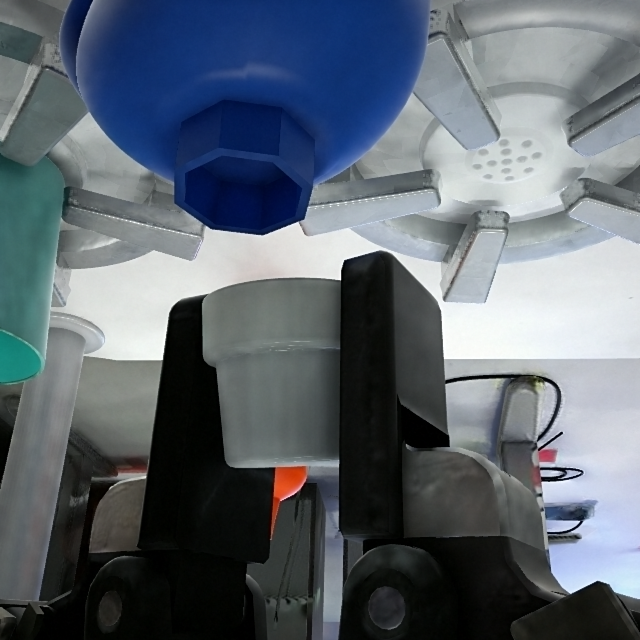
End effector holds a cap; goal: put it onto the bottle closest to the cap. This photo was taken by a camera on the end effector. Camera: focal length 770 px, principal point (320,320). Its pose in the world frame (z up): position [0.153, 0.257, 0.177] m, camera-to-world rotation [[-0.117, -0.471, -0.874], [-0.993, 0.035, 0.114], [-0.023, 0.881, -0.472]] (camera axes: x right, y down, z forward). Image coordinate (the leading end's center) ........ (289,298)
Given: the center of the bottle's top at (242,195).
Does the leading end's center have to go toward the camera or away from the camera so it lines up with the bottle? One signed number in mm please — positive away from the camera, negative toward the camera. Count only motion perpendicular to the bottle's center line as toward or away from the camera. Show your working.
Leading end at (289,298), bottle at (242,195)
Gap along the axis ≈ 9.3 mm
Pushed straight on, it lands at (291,244)
Its miss has a component of 45.4 px away from the camera
Scale that way ≈ 4.04 px/mm
Offset = 45.4 / 4.04 = 11.2 mm
So: -11.2
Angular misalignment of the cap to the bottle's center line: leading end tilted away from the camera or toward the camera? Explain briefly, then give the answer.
If it were straight, the cap would be seen about 60° from end-on
It's seen about 77° from end-on
Its tail end leans 77 - 60 = 17° away from the camera, so its leading end points toward the camera
So: Toward
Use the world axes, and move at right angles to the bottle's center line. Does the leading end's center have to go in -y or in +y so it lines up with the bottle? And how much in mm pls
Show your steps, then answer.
Move right ≈ -7.5 mm, along [-0.21, -0.98, 0.00]
Move away from the camera ≈ -11.2 mm, along [-0.98, 0.21, 0.00]
y: -7.5 × -0.98 + -11.2 × 0.21 = 5.0 mm
So: 5.0 mm +y
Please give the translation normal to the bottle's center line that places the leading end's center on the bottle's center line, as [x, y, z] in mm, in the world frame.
[12.6, 4.9, 0.0]
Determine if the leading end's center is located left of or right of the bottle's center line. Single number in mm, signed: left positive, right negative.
-7.5
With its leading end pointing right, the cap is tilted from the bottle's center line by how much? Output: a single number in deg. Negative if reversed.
-5
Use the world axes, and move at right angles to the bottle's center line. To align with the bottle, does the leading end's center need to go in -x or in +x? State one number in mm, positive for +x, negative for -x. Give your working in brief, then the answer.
Move right ≈ -7.5 mm, along [-0.21, -0.98, 0.00]
Move away from the camera ≈ -11.2 mm, along [-0.98, 0.21, 0.00]
x: -7.5 × -0.21 + -11.2 × -0.98 = 12.6 mm
So: 12.6
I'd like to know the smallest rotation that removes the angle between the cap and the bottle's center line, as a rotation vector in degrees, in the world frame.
[-2, 17, 0]
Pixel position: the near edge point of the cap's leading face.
(296,276)
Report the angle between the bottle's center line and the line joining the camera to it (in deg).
53
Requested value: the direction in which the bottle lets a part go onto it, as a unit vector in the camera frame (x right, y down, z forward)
[0.02, -0.88, 0.47]
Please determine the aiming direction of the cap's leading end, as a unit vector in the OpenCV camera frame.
[-0.04, -0.98, 0.20]
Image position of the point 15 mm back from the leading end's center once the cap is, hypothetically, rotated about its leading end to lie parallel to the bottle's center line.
(284,394)
